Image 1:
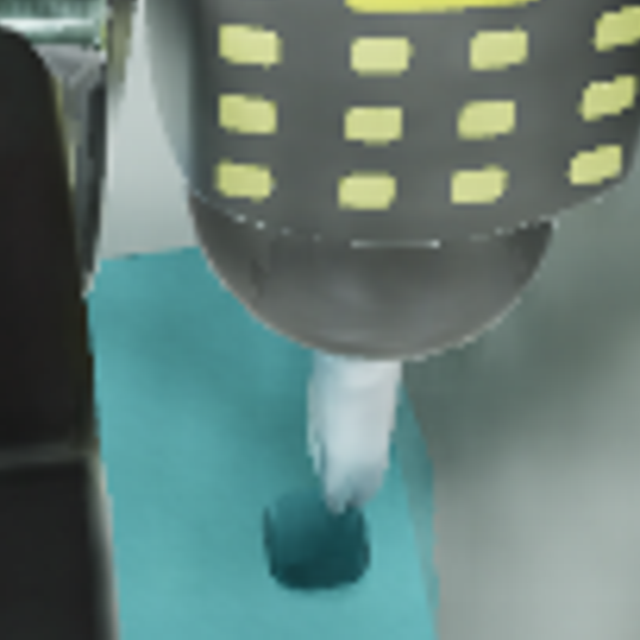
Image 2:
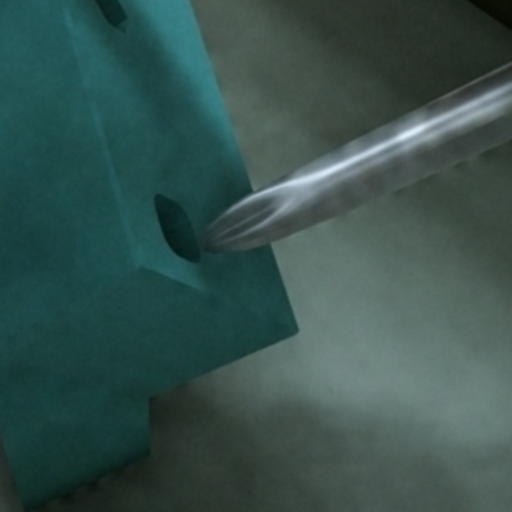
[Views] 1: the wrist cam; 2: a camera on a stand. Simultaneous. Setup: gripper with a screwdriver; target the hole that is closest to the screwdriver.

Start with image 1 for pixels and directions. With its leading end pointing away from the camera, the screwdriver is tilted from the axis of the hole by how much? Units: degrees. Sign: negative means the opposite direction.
1

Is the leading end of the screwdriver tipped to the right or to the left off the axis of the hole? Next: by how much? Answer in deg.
Left, 3°

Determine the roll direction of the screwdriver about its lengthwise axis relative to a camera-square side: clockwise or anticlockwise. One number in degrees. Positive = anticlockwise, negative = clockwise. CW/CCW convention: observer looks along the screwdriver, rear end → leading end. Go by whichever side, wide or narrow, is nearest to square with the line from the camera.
21

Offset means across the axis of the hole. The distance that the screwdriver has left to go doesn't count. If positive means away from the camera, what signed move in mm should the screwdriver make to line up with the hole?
-2 mm

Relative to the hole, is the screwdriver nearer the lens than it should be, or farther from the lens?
Farther

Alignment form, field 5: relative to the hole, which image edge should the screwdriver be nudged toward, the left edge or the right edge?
Left edge

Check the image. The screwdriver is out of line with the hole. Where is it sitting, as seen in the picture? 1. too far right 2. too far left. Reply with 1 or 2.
1
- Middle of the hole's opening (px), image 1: [316, 539]
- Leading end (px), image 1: [343, 498]
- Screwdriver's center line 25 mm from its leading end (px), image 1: [359, 321]
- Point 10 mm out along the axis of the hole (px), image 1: [313, 470]
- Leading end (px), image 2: [207, 244]
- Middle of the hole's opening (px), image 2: [177, 228]
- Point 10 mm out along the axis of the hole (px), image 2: [262, 182]
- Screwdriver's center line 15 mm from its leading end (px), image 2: [342, 179]
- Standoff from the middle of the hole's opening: 0.002 m
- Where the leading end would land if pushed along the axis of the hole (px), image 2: [191, 252]
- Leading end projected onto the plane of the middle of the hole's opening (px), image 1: [344, 511]
